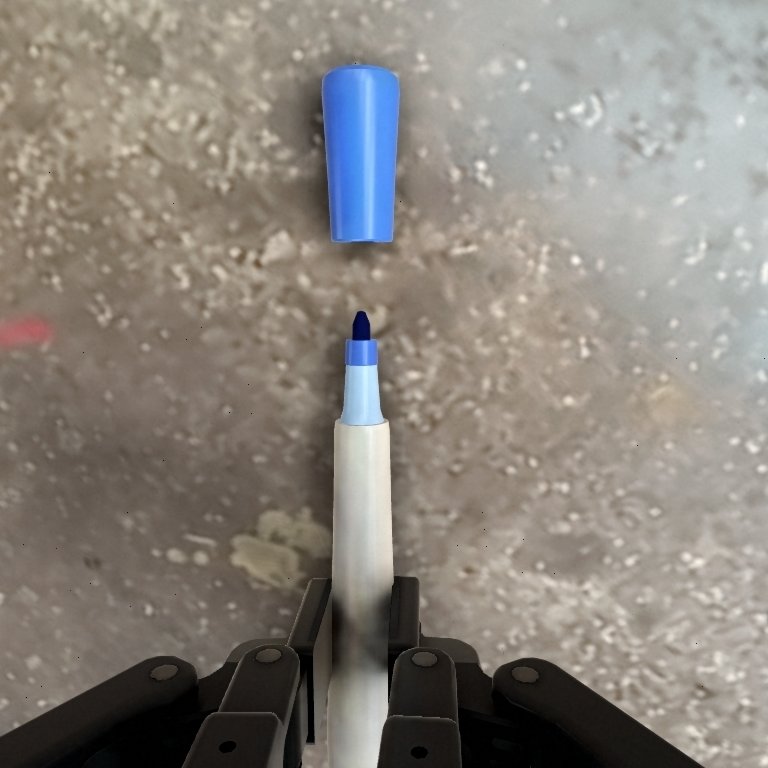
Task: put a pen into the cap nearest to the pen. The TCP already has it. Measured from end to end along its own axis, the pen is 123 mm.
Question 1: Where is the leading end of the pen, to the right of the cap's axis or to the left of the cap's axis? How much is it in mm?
Left, 0.4 mm
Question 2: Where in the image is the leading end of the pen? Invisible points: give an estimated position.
(361, 310)
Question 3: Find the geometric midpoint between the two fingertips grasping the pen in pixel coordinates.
(364, 613)
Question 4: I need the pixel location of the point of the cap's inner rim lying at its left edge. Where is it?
(338, 241)
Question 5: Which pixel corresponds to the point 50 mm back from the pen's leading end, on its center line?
(362, 508)
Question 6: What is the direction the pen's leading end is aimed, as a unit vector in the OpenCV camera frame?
[0.00, -0.99, -0.13]
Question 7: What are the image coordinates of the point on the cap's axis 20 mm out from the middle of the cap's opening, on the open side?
(362, 324)
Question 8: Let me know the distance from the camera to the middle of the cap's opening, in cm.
14.5 cm
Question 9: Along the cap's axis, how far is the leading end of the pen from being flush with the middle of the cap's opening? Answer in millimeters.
16.3 mm
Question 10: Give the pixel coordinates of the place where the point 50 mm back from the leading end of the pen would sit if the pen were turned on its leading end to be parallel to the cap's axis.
(363, 501)
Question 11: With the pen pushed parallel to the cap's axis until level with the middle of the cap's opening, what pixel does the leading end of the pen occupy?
(360, 241)
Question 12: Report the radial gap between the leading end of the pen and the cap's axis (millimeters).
1.9 mm
